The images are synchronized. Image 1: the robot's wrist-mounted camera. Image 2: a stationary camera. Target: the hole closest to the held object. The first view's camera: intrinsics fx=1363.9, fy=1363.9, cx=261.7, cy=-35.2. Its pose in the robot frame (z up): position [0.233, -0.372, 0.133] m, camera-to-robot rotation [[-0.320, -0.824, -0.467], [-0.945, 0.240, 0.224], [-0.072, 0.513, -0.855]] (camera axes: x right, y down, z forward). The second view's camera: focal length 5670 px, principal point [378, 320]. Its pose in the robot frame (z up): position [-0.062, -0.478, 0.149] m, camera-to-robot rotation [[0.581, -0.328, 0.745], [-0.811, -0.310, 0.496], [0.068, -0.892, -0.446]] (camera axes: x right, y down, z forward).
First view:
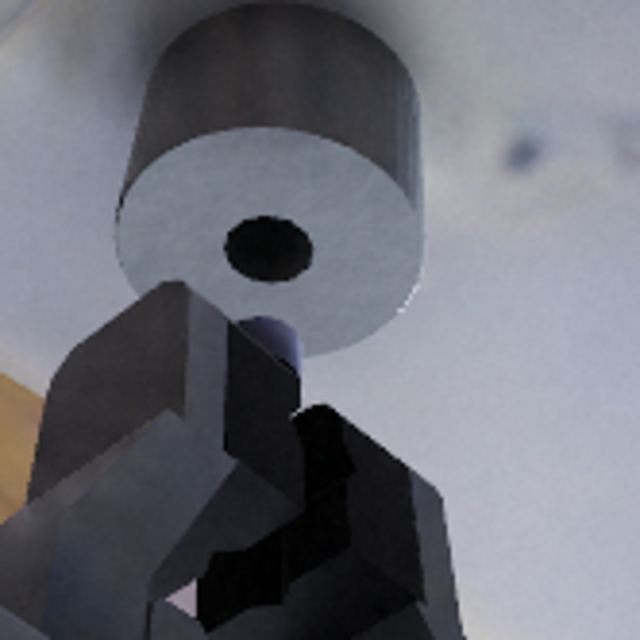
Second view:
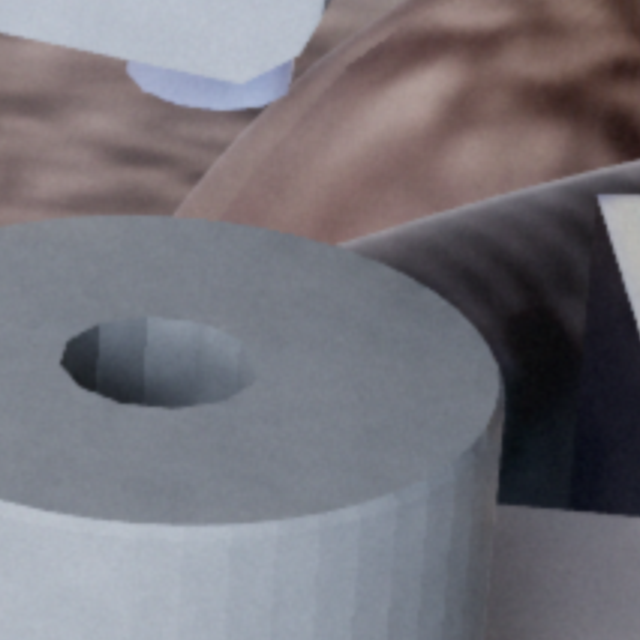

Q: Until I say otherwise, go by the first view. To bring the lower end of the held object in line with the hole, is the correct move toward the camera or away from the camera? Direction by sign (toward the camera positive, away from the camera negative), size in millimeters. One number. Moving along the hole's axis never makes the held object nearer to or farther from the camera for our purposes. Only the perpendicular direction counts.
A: -1.7

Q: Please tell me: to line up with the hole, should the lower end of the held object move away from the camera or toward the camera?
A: Away

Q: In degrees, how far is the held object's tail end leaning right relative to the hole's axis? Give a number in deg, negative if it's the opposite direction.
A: 1.9

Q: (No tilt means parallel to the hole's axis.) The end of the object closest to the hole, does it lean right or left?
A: It leans left.
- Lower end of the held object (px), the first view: [261, 346]
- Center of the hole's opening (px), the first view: [268, 250]
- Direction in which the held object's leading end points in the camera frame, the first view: [0.04, -0.50, 0.87]
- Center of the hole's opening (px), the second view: [160, 362]
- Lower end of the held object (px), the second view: [209, 73]
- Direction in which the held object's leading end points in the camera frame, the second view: [-0.10, 0.88, 0.46]
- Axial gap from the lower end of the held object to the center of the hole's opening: 15.4 mm
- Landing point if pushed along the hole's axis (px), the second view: [192, 357]
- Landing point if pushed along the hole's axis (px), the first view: [272, 238]

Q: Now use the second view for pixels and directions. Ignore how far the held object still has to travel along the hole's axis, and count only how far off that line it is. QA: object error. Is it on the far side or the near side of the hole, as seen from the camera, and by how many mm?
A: Far side, 0.7 mm

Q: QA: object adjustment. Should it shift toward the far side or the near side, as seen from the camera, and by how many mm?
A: Near side, 0.7 mm
